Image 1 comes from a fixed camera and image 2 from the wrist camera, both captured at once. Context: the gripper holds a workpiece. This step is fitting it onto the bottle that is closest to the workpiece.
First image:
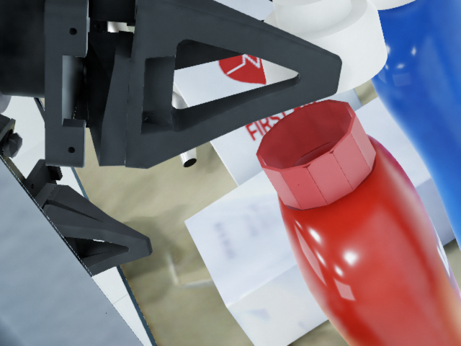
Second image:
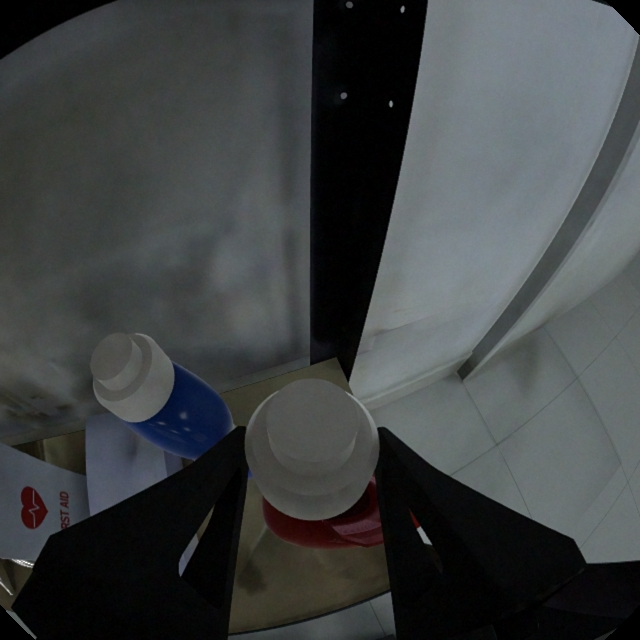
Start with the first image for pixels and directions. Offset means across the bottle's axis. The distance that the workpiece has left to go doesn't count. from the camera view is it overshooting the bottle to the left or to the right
to the right
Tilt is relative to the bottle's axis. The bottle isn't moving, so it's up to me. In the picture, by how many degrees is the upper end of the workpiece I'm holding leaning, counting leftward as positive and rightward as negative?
-13°
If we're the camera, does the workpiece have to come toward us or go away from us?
toward us
